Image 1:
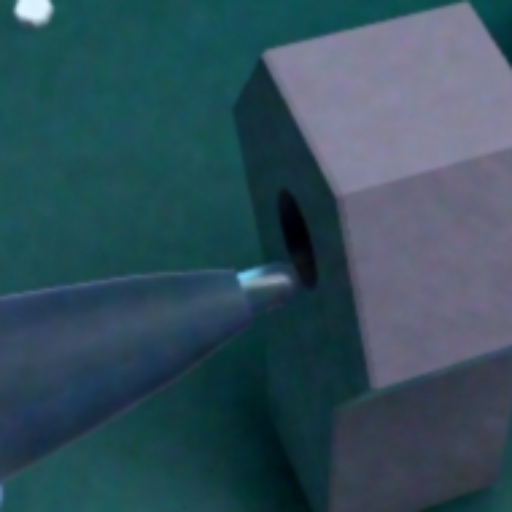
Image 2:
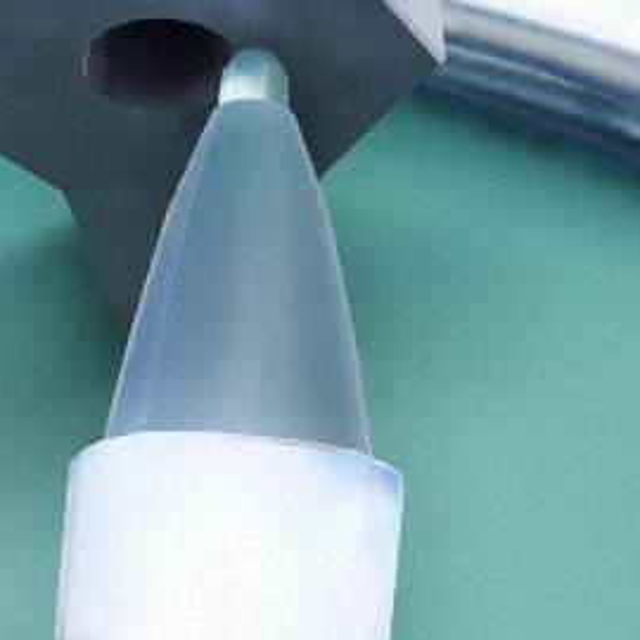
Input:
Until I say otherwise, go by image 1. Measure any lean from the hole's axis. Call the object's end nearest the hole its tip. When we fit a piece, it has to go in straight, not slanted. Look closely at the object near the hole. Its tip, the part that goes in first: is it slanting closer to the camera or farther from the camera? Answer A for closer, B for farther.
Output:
A

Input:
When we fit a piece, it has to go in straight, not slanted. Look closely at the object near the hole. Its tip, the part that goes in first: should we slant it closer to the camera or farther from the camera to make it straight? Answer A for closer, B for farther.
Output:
B

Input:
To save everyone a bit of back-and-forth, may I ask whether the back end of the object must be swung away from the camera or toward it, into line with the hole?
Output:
Toward

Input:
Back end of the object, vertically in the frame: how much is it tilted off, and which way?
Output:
5°, down

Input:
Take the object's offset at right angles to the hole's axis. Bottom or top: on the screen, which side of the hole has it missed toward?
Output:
bottom

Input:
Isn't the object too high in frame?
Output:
No

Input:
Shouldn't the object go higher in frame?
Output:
Yes

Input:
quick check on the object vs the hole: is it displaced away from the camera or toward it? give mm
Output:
toward the camera, 6.8 mm

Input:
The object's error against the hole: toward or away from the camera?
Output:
Toward

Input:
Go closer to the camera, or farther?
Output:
Farther.
